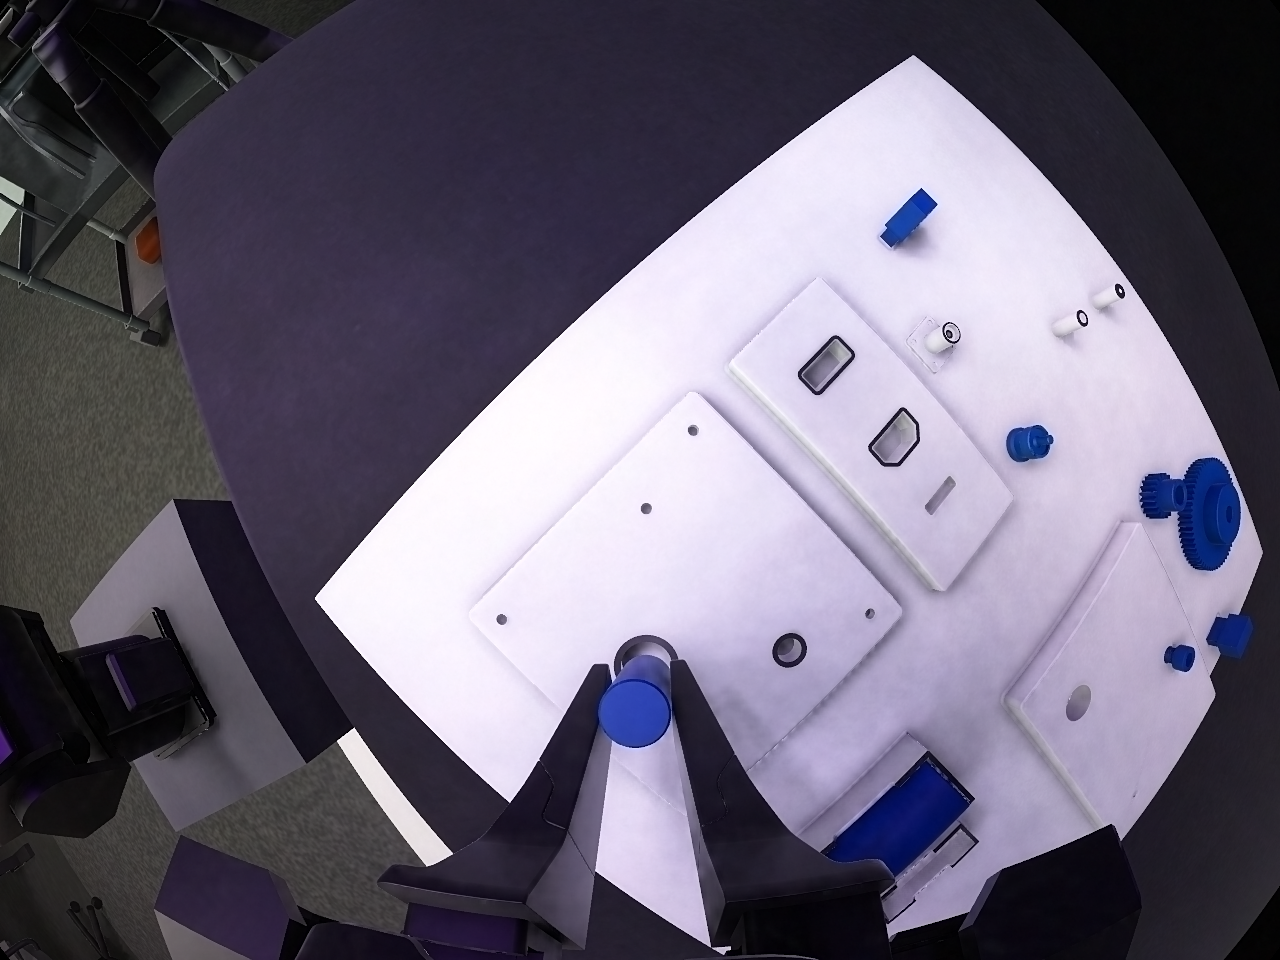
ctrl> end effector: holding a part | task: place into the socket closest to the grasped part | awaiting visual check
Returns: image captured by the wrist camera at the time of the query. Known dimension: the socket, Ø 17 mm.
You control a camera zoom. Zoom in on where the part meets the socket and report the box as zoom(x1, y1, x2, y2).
zoom(530, 560, 750, 780)
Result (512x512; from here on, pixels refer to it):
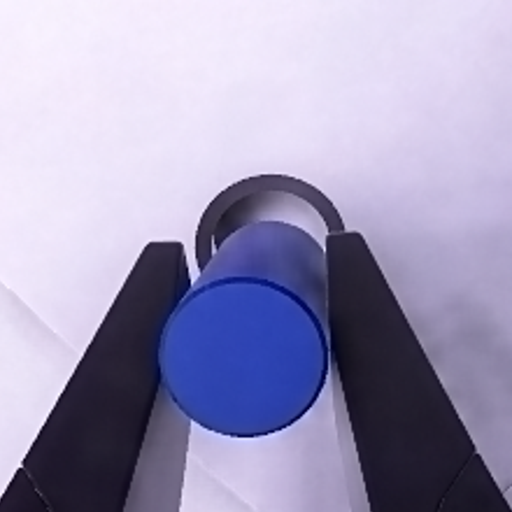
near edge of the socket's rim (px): (267, 190)
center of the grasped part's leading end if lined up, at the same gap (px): (272, 279)
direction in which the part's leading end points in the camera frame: [0.06, 0.21, 0.98]
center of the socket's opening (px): (271, 247)
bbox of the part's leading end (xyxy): [210, 220, 331, 337]
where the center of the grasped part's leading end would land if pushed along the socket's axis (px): (269, 246)
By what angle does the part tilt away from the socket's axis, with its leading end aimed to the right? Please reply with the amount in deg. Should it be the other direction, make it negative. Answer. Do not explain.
3
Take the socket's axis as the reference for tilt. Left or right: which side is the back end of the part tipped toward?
Left
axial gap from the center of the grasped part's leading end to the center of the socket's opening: 15.5 mm
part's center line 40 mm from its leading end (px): (249, 340)
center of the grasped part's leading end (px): (270, 279)
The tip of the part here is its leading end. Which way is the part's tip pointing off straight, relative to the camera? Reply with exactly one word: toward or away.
away
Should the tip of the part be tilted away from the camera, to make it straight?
No
